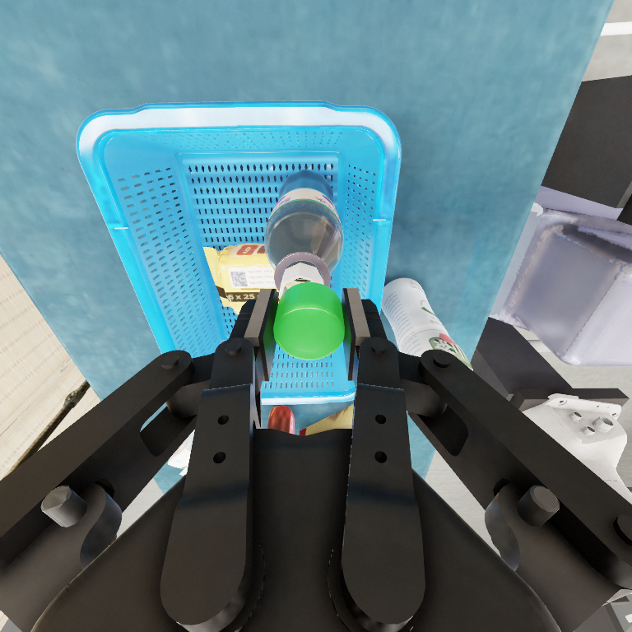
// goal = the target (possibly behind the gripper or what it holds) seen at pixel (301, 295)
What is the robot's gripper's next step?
Shift the gripped cap 5 mm to the left and 5 mm away from the viewer. Then guide it straight on.
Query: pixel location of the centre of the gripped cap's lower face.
x=310, y=310
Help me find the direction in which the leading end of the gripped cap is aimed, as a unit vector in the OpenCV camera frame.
[0.01, -0.57, 0.82]
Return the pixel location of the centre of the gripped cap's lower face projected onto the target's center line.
x=300, y=319
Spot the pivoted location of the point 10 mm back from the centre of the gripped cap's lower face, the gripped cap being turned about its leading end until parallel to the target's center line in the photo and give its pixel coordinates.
x=310, y=322
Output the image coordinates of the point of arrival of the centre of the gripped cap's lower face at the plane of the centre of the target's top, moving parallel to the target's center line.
x=310, y=287
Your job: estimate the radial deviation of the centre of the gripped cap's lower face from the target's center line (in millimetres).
7
